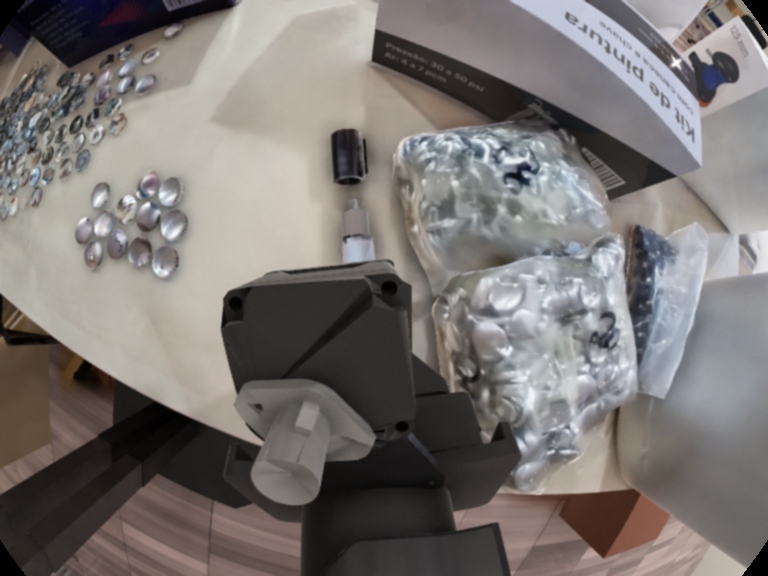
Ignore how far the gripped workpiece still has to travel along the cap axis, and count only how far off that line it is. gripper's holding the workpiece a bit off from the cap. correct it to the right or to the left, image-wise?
to the left

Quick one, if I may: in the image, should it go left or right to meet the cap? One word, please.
left

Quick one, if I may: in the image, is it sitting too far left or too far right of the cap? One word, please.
right
